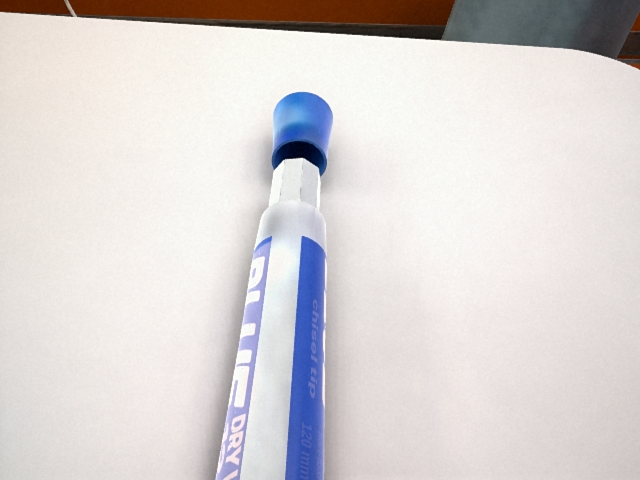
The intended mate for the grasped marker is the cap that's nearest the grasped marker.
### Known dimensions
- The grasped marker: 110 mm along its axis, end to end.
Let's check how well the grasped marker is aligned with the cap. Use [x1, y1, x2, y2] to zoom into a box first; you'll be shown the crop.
[190, 50, 440, 300]
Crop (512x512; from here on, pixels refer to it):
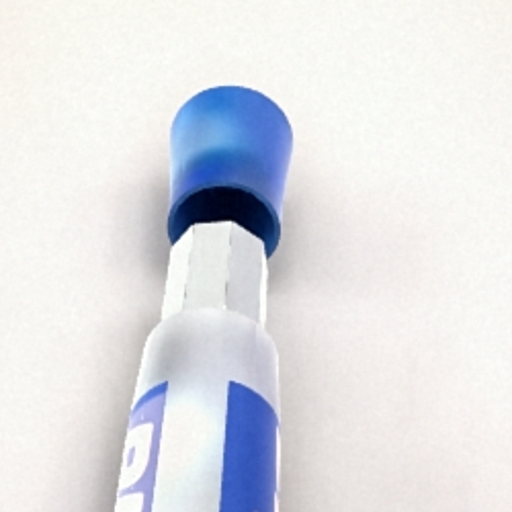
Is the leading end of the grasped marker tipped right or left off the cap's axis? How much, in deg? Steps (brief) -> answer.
Leading end at (219, 260)
30 mm back along its center line: (204, 425)
If it were straight, that would be at (204, 422)
The difference has a component of 0.1 px right
At about 8.94 px/mm, that's 0.1 / 8.94 = 0.0 mm
Its rear end leans asin(0.0 / 30) = 0° that way
=> 0°
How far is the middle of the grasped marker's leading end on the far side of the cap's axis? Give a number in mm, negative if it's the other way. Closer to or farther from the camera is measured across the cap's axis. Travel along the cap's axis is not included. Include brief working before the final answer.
Leading end at (219, 260), cap at (223, 230)
Gap along the axis ≈ 8.9 mm
Pushed straight in, it lands at (223, 220)
Its miss has a component of 9.3 px towards the camera
Scale that way ≈ 5.98 px/mm
Offset = 9.3 / 5.98 = 1.6 mm
=> -1.6
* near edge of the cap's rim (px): (227, 186)
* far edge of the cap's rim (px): (220, 271)
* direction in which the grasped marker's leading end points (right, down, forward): [0.03, -0.70, 0.71]
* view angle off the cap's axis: 36°
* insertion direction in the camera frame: [0.03, -0.69, 0.72]
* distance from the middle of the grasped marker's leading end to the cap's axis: 1.6 mm
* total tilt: 1°
